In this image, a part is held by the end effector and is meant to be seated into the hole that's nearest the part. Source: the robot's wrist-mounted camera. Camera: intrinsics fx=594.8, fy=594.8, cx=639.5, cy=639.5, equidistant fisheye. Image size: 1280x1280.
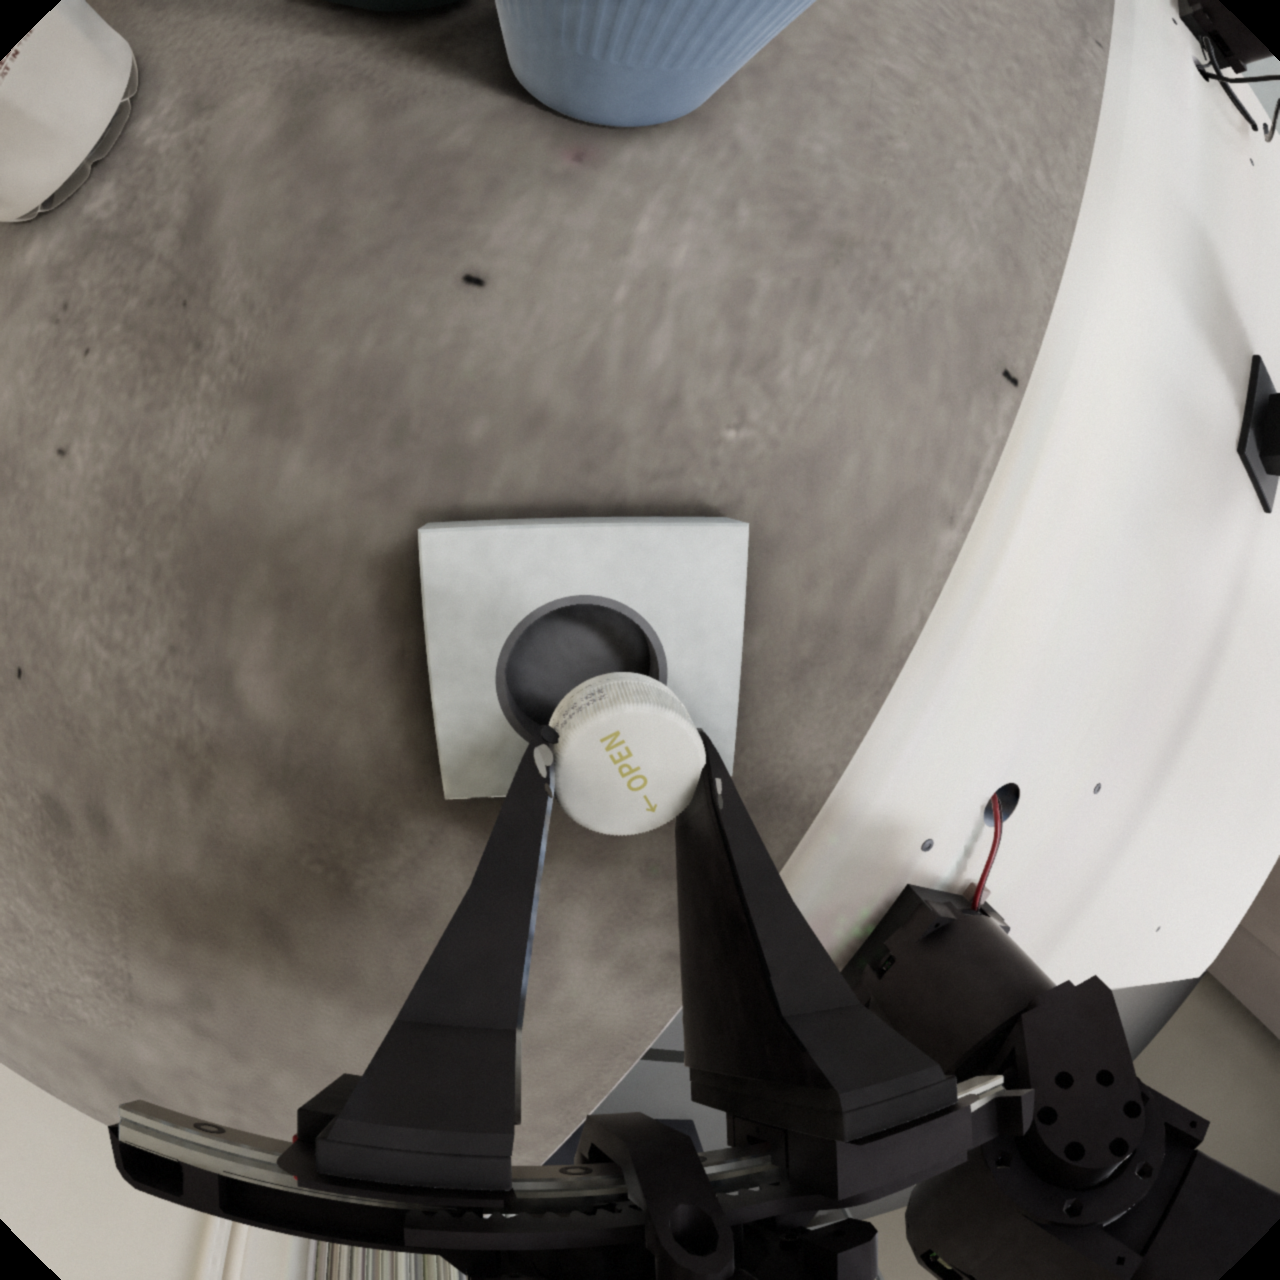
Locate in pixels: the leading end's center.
(618, 737)

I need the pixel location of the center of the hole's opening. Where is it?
(582, 680)

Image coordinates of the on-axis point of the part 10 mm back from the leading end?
(626, 761)

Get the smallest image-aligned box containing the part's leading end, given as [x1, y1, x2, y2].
[546, 671, 687, 796]

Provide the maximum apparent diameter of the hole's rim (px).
155

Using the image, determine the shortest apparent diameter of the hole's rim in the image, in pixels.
144

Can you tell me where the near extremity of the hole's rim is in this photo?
(556, 608)

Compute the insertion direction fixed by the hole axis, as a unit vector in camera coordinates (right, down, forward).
[-0.20, -0.28, 0.94]

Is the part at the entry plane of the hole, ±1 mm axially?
no

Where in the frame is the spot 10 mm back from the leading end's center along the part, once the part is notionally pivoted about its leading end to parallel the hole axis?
(627, 759)

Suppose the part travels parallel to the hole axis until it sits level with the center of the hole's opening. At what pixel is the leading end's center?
(608, 713)

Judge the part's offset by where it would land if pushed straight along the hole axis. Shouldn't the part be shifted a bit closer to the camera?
Yes

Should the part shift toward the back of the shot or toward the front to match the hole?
Toward the front

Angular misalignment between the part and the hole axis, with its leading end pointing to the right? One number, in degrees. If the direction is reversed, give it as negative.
+2

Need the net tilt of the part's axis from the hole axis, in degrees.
3
